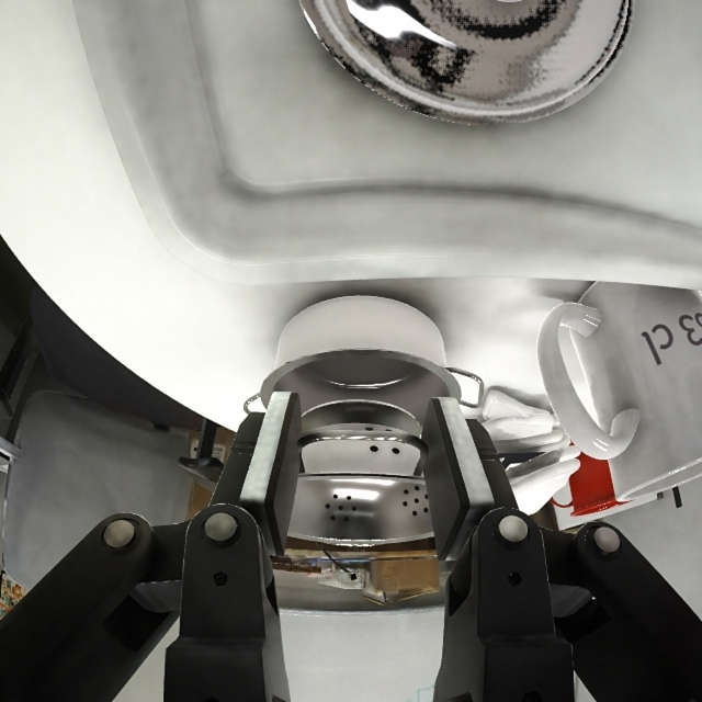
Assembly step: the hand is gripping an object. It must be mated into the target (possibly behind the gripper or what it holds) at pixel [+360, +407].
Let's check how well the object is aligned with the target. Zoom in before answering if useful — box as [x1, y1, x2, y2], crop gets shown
[180, 290, 500, 610]
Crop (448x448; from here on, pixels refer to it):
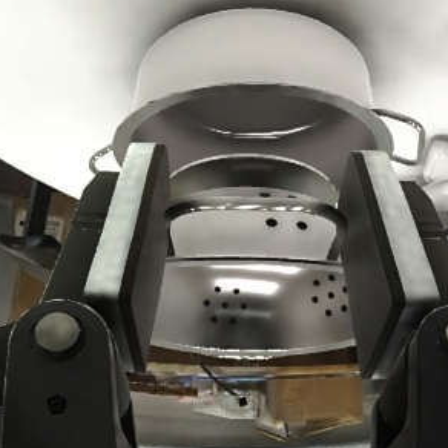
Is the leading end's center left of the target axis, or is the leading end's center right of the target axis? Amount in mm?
left, 1.2 mm
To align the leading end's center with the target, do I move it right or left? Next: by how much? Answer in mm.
right, 1.2 mm
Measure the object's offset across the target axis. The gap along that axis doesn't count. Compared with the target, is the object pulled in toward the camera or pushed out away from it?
Pulled in
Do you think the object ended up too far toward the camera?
Yes
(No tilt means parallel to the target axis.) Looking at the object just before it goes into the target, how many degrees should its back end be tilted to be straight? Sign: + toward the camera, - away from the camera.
-7°
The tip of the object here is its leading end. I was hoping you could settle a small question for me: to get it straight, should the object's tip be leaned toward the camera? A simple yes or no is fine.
Yes
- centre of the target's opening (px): (252, 164)
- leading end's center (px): (248, 202)
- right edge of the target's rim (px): (377, 163)
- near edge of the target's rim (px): (253, 93)
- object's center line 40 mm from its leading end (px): (246, 322)
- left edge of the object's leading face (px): (162, 200)
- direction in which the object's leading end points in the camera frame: [0.02, -0.74, 0.67]
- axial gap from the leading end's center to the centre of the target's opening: 18.7 mm
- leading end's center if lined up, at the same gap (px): (252, 213)
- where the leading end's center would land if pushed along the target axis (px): (249, 151)
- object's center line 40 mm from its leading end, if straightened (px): (247, 325)
